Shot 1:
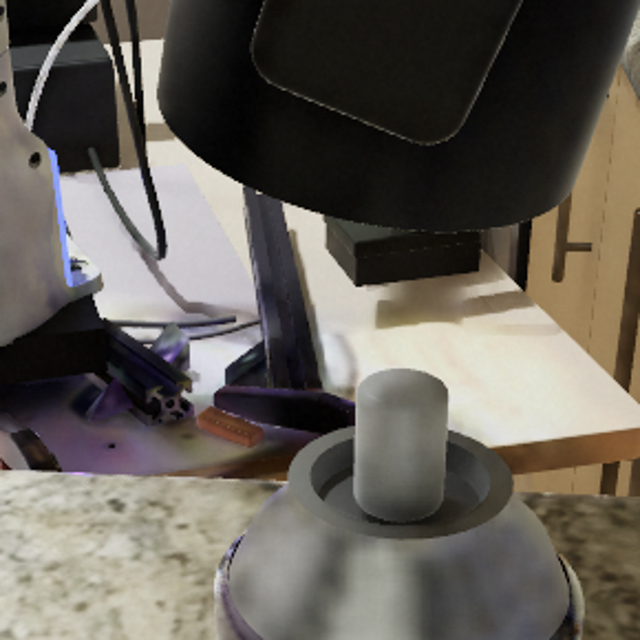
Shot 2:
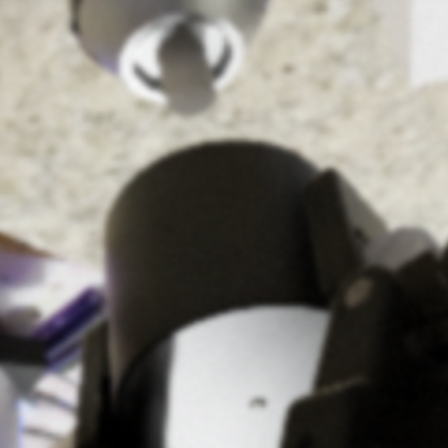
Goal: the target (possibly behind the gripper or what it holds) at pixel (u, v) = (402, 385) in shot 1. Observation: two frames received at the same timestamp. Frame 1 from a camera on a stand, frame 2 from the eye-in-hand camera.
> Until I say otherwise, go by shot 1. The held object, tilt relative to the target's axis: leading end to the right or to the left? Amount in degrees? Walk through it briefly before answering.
Leading end at (366, 122)
10 mm back along its center line: (386, 44)
If it were straight, that would be at (367, 39)
The difference has a component of 18.5 px to the right
At about 8.67 px/mm, that's 18.5 / 8.67 = 2.1 mm
Its rear end leans asin(2.1 / 10) = 12° that way, so its leading end points to the left
=> left, 12 degrees

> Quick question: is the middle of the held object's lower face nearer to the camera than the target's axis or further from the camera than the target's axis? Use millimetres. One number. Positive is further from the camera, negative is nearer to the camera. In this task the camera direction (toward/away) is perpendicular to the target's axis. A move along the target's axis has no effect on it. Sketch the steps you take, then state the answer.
Shot 1: leading end at (366, 122), target at (402, 385)
Shot 2: leading end at (223, 236), target at (192, 102)
Let g be the gap along the axis, d the offset away from shot 1's camera, and s the offset to the right in shot 1
s ≈ -5.5 mm
In shot 1 it looks 31.6 mm out along the axis: 0.88 g + 0.47 d + 0.01 s = 31.6
In shot 2 it looks 0.0 mm across the axis (right is positive): -0.81 d - 0.59 s = 0.0
Solving: g = 33.8 mm, d = 4.0 mm
=> 4.0

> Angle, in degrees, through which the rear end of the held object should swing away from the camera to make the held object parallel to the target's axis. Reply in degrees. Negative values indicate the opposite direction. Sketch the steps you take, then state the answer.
If it were straight, the held object would be seen about 73° from end-on
It's seen about 66° from end-on
Its rear end leans 73 - 66 = 7° nearer to the camera, so its leading end points further from the camera
=> 7
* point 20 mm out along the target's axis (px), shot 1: (408, 241)
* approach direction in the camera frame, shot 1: [0.06, 0.87, 0.49]
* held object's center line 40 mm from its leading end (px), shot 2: (251, 375)
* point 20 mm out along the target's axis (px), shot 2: (207, 168)
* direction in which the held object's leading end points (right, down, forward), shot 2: [-0.14, -0.44, 0.89]
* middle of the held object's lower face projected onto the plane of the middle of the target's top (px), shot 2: (196, 121)
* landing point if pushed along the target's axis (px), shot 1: (360, 369)
